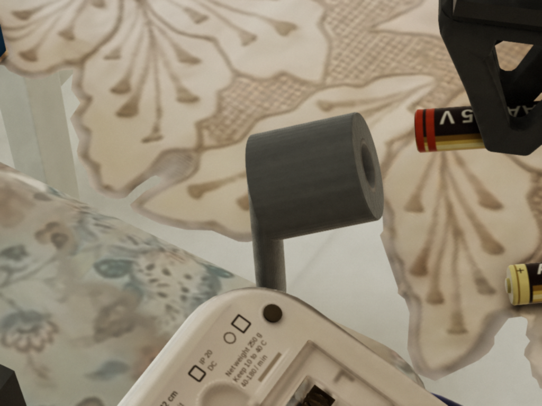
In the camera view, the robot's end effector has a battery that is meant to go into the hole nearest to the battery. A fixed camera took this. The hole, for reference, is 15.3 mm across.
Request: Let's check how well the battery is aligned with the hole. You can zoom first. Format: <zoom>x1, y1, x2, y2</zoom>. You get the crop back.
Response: <zoom>290, 10, 520, 240</zoom>
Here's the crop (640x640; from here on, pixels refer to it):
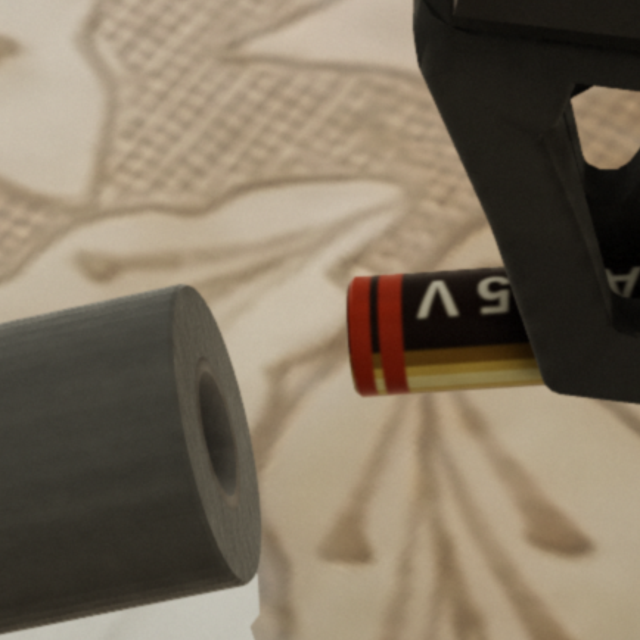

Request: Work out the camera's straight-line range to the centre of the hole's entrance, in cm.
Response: 62.3 cm

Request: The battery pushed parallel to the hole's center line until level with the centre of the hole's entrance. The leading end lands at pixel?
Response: (192, 371)

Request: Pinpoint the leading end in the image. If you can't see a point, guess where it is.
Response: (351, 337)

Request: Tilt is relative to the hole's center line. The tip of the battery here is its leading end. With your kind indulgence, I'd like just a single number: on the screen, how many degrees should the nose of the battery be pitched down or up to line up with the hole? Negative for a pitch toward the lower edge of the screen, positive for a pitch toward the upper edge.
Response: -8°

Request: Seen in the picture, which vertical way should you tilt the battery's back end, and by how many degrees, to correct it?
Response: Up, 8°

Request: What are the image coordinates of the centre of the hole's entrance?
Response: (218, 433)

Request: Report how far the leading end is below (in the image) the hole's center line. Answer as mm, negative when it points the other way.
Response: -7.9

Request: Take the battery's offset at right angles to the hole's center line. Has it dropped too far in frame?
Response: No

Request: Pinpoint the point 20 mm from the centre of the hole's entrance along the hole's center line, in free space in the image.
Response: (380, 399)

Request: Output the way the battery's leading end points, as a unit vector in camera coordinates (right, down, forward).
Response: [-0.98, 0.06, 0.18]

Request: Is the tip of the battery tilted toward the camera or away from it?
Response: toward

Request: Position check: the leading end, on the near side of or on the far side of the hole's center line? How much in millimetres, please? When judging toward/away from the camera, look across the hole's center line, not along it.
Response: 6.5 mm to the near side

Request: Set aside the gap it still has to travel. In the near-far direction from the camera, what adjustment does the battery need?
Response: Move it farther from the camera.

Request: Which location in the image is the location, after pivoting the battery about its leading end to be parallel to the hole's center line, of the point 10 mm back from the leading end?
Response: (434, 320)

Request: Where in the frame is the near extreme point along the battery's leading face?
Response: (345, 339)
